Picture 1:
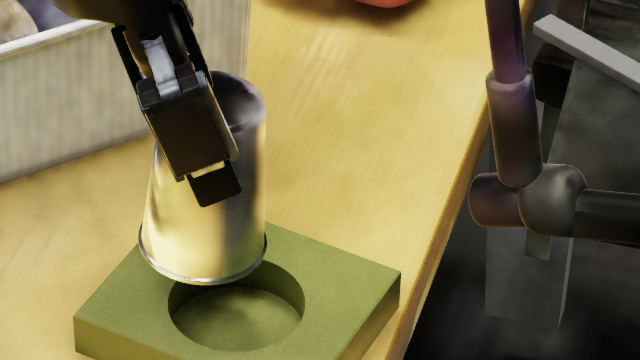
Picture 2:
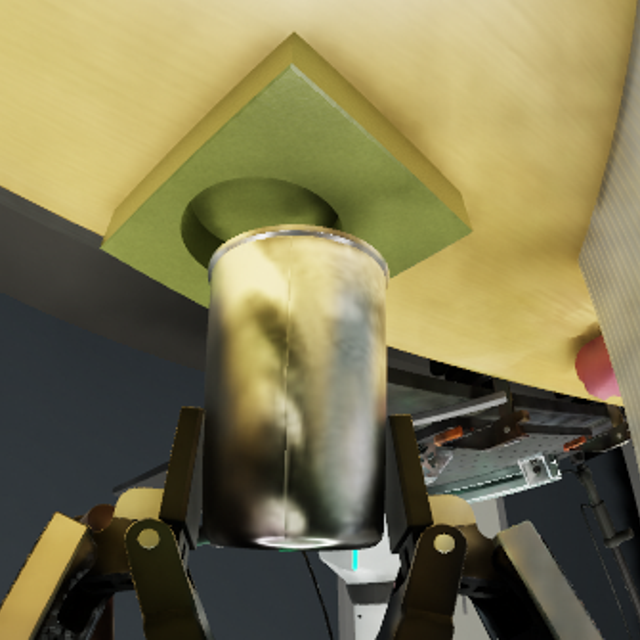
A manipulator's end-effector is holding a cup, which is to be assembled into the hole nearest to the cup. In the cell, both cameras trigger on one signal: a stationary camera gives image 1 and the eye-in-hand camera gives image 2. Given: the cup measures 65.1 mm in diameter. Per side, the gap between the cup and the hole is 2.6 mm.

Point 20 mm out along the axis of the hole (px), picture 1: (236, 274)
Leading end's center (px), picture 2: (298, 281)
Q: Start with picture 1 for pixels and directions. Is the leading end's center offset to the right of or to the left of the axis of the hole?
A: Left
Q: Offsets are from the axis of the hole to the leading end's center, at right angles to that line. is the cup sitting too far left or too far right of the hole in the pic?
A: too far left
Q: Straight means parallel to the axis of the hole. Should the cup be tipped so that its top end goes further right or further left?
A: left
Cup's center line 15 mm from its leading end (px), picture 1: (204, 219)
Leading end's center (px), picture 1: (202, 241)
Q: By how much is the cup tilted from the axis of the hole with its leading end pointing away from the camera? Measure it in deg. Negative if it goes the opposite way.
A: -0.7
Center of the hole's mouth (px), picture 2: (261, 239)
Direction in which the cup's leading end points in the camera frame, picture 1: [-0.10, 0.76, 0.64]
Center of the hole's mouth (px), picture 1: (236, 302)
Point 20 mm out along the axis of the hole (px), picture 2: (258, 277)
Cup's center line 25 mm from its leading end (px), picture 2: (296, 344)
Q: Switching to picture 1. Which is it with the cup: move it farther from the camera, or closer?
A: Move it closer to the camera, 12.4 mm.
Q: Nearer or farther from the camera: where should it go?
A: nearer
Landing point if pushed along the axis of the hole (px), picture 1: (203, 286)
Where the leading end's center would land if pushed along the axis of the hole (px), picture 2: (299, 218)
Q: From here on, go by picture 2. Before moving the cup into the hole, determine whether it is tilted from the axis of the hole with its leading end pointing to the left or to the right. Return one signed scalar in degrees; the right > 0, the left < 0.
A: 0.1
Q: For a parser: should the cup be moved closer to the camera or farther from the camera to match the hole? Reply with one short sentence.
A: It should be moved farther from the camera.
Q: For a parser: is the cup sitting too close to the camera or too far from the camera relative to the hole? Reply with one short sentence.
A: It is too close to the camera.
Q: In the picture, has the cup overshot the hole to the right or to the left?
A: It has overshot to the right.
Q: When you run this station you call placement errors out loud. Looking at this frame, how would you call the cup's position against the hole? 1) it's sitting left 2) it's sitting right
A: 2
